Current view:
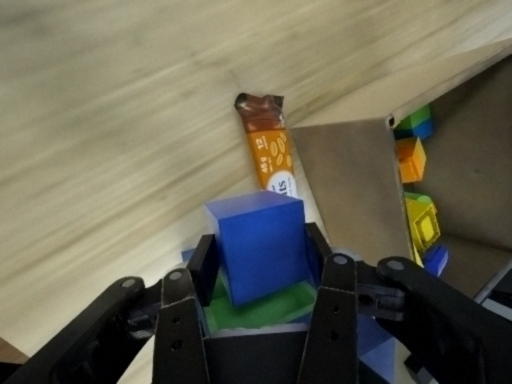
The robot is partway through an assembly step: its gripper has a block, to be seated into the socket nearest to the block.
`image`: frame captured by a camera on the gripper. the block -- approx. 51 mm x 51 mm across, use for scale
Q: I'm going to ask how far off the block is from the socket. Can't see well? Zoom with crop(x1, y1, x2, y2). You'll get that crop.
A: crop(160, 130, 410, 380)
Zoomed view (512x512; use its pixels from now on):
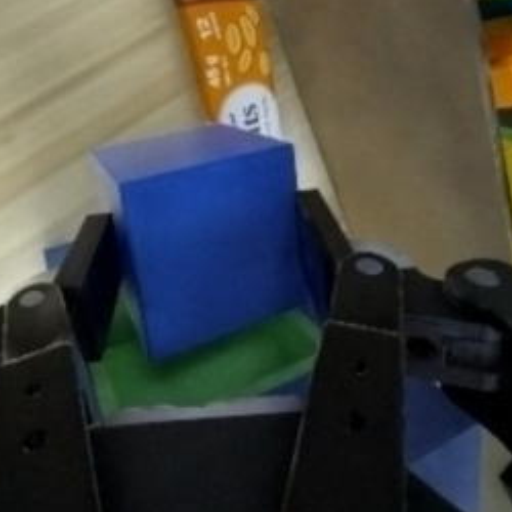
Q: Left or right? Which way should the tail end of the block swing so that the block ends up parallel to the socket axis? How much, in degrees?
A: 0°
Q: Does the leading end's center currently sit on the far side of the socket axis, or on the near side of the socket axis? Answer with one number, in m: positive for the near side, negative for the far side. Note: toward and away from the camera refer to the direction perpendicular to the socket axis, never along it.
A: -0.0121
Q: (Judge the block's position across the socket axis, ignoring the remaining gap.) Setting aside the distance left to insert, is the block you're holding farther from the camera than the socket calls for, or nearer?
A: Farther
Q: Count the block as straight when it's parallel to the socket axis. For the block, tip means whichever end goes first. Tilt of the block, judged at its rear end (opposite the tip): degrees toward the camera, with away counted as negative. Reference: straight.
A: -4°
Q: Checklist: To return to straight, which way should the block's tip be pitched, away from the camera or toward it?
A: The tip should be pitched 4° away from the camera.
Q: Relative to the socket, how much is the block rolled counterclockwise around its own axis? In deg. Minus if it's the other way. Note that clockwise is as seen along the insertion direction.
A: -1
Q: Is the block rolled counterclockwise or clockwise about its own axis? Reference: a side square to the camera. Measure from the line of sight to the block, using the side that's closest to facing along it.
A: Counterclockwise
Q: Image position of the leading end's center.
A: (203, 292)
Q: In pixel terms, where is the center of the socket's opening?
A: (193, 327)
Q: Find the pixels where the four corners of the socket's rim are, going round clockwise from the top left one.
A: (88, 309), (232, 259), (323, 350), (128, 440)
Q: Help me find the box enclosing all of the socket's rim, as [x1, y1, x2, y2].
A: [88, 259, 323, 440]
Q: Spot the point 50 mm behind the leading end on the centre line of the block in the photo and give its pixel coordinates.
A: (182, 149)
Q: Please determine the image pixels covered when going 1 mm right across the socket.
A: 3.2
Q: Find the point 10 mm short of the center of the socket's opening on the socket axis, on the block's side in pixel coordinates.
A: (188, 299)
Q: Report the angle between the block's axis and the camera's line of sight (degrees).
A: 59°
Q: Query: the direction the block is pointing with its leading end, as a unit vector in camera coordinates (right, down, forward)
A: [0.14, 0.97, 0.18]
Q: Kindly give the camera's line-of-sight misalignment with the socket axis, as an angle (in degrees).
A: 52°
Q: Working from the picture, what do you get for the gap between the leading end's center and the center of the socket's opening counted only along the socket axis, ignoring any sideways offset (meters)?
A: 0.0036 m
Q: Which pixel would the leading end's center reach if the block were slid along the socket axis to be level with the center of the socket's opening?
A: (204, 301)
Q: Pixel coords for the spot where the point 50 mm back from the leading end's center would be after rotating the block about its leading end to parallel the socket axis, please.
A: (183, 151)
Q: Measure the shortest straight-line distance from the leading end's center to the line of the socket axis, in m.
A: 0.0130 m
